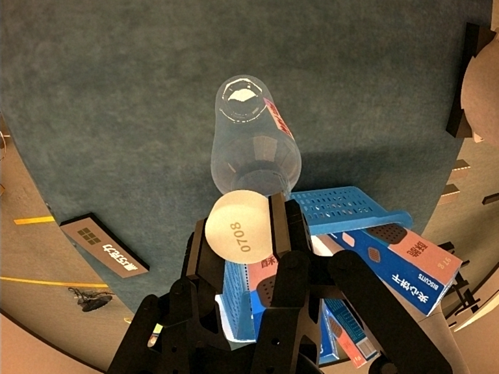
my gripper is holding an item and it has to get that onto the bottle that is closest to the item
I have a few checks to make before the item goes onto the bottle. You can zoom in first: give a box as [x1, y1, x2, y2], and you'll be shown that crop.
[140, 150, 300, 310]
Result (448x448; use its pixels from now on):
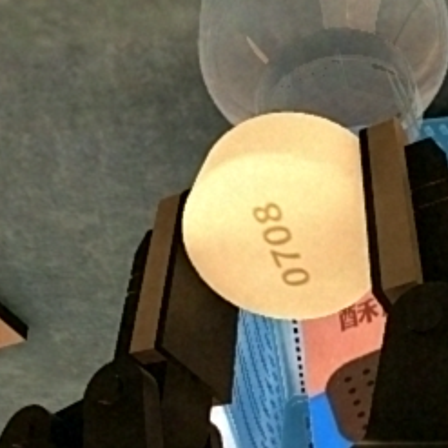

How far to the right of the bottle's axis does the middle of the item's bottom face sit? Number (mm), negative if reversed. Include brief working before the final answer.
Leading end at (294, 194), bottle at (346, 149)
Gap along the axis ≈ 7.4 mm
Pushed straight on, it lands at (291, 167)
Its miss has a component of 56.5 px to the left
Scale that way ≈ 5.1 px/mm
Offset = 56.5 / 5.1 = 11.1 mm
=> -11.1

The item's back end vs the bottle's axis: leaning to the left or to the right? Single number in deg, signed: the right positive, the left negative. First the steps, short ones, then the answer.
Leading end at (294, 194)
10 mm back along its center line: (287, 224)
If it were straight, that would be at (298, 233)
The difference has a component of 9.7 px to the left
At about 5.58 px/mm, that's 9.7 / 5.58 = 1.7 mm
Its back end leans asin(1.7 / 10) = 10° that way, so its leading end points to the right
=> -10

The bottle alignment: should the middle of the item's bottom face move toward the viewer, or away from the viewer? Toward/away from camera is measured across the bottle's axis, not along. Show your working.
Leading end at (294, 194), bottle at (346, 149)
Gap along the axis ≈ 7.4 mm
Pushed straight on, it lands at (291, 167)
Its miss has a component of 9.7 px away from the viewer
Scale that way ≈ 3.73 px/mm
Offset = 9.7 / 3.73 = 2.6 mm
=> Toward

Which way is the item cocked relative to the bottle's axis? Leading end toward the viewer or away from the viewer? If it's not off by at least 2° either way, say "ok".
Away

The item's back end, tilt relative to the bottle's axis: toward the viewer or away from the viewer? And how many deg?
Toward, 14°

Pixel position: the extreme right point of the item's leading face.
(388, 188)

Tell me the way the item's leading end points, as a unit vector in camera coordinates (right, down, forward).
[0.12, -0.43, 0.89]

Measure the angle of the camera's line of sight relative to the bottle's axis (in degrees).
43°

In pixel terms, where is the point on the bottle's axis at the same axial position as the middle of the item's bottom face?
(351, 176)
